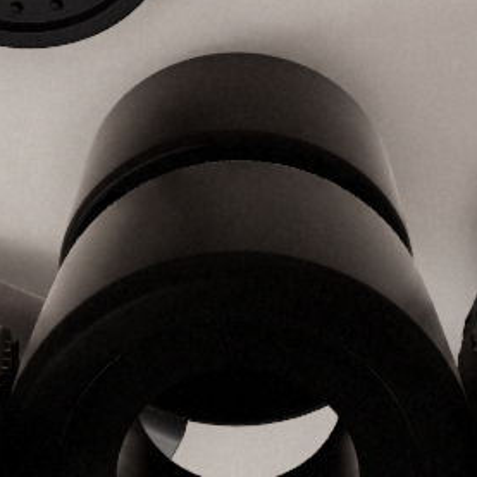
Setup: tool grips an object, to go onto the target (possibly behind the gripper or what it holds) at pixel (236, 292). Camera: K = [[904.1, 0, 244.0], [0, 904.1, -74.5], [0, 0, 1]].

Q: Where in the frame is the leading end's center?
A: (239, 341)
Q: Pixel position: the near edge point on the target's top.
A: (237, 135)
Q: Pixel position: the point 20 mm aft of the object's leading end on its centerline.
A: (237, 466)
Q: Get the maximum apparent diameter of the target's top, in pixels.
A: 359 px
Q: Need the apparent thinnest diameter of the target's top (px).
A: 293 px
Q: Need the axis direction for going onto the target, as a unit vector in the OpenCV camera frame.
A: [0.00, -0.32, 0.95]
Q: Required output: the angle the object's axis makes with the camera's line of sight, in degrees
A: 32 deg
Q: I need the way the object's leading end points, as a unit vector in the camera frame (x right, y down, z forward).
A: [0.00, -0.14, 0.99]
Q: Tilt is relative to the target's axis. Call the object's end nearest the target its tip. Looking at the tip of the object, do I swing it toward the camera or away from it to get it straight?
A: Toward
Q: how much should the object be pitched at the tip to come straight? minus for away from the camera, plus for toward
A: +11°
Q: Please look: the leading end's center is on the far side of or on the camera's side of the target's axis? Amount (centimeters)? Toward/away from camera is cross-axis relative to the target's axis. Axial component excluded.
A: Camera's side, 0.01 cm
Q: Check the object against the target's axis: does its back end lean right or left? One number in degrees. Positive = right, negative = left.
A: 0
